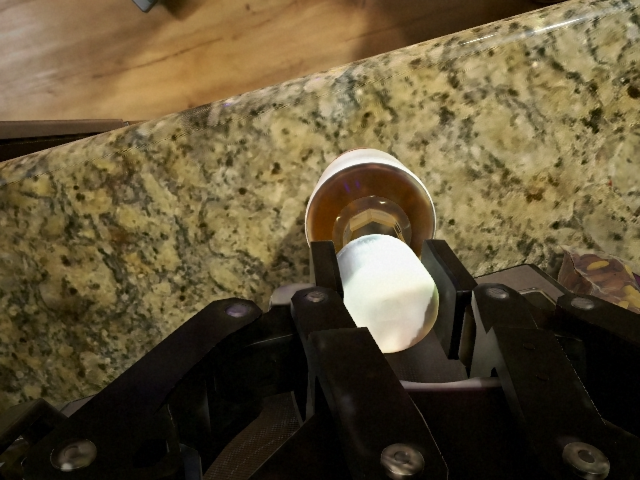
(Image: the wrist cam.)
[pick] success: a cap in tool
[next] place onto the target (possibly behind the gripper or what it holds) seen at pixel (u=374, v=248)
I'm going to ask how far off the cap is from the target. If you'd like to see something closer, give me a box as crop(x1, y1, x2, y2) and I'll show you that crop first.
crop(310, 200, 470, 360)
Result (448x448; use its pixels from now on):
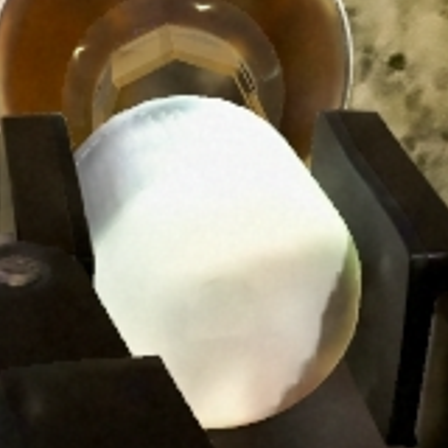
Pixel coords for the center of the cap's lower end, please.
(181, 218)
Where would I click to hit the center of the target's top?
(181, 135)
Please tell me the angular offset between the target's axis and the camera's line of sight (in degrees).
14°
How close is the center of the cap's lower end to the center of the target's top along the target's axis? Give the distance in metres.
Can't tell exactly when looking along the axis: probably 0.0310 to 0.0530 m. A side view would help.
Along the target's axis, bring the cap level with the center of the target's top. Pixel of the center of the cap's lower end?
(166, 138)
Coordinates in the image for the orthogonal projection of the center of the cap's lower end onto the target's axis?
(199, 214)
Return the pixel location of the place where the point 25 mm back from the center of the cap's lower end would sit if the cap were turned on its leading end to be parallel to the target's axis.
(194, 291)
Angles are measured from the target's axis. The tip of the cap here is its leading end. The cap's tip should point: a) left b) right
b
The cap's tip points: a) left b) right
a
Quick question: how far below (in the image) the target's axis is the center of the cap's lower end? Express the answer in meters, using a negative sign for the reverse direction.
0.0004
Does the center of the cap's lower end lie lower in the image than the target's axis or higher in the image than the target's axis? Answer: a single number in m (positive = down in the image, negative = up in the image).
0.0004
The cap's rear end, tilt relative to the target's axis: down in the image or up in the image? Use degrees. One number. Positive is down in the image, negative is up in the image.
7
